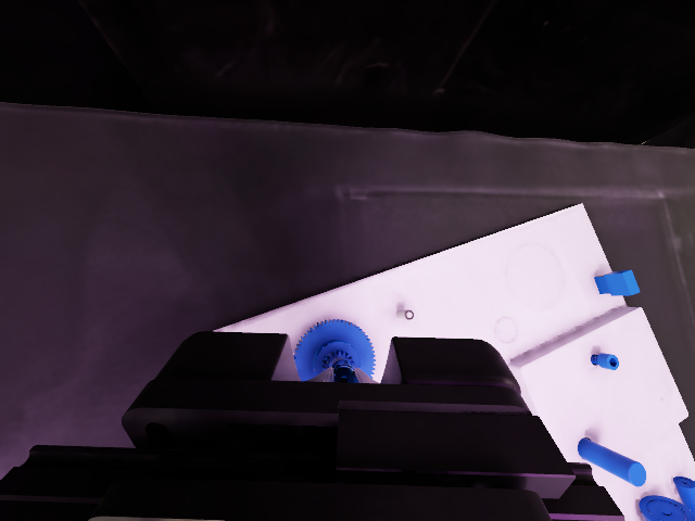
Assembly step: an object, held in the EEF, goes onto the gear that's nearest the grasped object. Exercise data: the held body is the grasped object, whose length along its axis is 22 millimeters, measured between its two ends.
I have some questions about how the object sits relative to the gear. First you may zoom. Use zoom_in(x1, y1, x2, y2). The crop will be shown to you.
zoom_in(280, 310, 390, 420)
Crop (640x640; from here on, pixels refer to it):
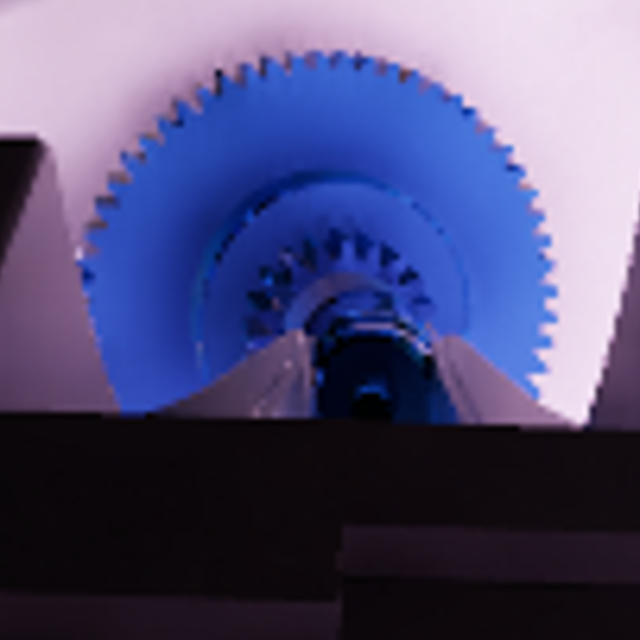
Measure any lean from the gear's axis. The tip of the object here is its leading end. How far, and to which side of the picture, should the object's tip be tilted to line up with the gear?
12° to the left
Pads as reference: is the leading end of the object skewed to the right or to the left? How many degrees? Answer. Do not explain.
0°
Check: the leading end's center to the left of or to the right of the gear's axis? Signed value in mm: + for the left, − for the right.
0.1
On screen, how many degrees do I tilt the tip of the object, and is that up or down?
8°, up
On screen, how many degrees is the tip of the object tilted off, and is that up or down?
8°, down
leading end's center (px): (374, 385)
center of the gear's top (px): (362, 363)
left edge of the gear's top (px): (291, 367)
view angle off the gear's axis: 17°
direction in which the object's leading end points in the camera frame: [0.01, 0.29, 0.96]
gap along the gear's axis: 7.2 mm
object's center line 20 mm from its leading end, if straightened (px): (415, 440)
